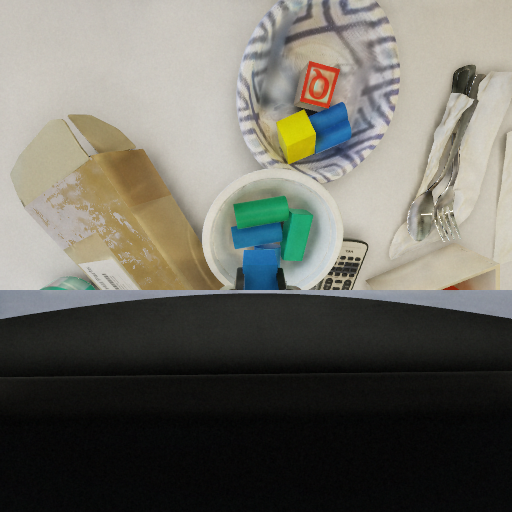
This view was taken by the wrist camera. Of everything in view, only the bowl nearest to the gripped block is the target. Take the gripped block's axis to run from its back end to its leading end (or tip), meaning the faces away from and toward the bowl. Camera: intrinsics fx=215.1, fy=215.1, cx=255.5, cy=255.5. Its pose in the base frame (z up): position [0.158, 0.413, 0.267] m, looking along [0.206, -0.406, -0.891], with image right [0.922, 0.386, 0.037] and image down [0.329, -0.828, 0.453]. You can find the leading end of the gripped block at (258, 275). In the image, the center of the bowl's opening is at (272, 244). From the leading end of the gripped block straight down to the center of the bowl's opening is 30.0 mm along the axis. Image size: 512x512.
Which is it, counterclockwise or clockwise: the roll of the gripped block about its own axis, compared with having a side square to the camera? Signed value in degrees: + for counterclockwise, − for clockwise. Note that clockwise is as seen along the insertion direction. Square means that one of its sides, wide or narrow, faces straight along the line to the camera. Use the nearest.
-3

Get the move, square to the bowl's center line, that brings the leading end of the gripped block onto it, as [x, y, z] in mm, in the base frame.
[7.0, 26.8, 0.0]

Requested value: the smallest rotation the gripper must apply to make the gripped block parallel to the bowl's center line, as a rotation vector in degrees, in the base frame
[-1, 1, 0]

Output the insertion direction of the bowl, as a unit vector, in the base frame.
[0.00, 0.00, -1.00]

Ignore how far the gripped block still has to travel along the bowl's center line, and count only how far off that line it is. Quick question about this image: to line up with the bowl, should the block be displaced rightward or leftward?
It should be displaced rightward.

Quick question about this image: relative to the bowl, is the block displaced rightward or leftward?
It's displaced leftward.

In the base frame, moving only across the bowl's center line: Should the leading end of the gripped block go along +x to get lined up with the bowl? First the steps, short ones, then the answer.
Move right ≈ 20.2 mm, along [0.84, 0.54, 0.00]
Move to the far side ≈ -18.9 mm, along [0.54, -0.84, 0.00]
x: 20.2 × 0.84 + -18.9 × 0.54 = 6.8 mm
Answer: yes

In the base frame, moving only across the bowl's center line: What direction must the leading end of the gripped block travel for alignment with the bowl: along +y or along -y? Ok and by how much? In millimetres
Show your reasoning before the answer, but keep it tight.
Move right ≈ 20.2 mm, along [0.84, 0.54, 0.00]
Move to the far side ≈ -18.9 mm, along [0.54, -0.84, 0.00]
y: 20.2 × 0.54 + -18.9 × -0.84 = 26.8 mm
Answer: 26.8 mm +y

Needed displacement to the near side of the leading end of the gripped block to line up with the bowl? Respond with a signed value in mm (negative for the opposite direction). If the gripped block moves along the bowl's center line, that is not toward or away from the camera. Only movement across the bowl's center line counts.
+18.9

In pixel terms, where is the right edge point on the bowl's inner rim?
(335, 233)

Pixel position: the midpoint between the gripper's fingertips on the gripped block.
(259, 275)

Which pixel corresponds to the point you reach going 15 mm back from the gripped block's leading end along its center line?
(259, 284)

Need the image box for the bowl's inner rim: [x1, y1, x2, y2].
[210, 178, 335, 294]

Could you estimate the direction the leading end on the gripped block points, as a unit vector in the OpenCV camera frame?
[-0.02, -0.46, 0.89]

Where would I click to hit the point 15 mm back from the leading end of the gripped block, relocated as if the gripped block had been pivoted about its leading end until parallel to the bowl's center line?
(259, 284)
